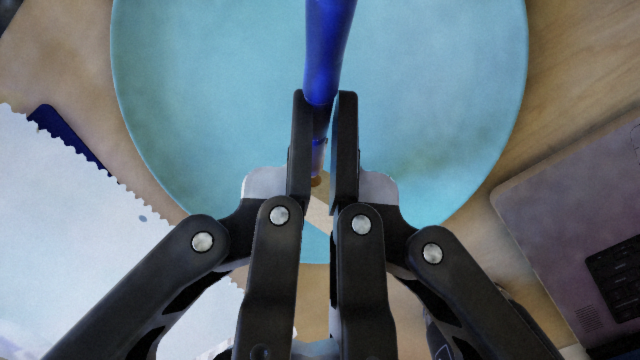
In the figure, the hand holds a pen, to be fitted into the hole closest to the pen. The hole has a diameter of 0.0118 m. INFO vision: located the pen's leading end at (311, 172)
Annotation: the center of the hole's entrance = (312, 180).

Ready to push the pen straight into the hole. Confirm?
Not yet. Tilt the pen's back end 26° away from the camera, pivoting on its leading end. Then push it straight in.

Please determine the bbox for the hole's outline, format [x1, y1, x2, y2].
[302, 173, 321, 187]

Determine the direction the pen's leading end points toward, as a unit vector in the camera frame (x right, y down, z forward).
[-0.06, 0.28, 0.96]

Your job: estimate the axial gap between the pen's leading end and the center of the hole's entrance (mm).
6.3 mm

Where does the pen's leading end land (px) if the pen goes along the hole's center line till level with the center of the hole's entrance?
(311, 180)
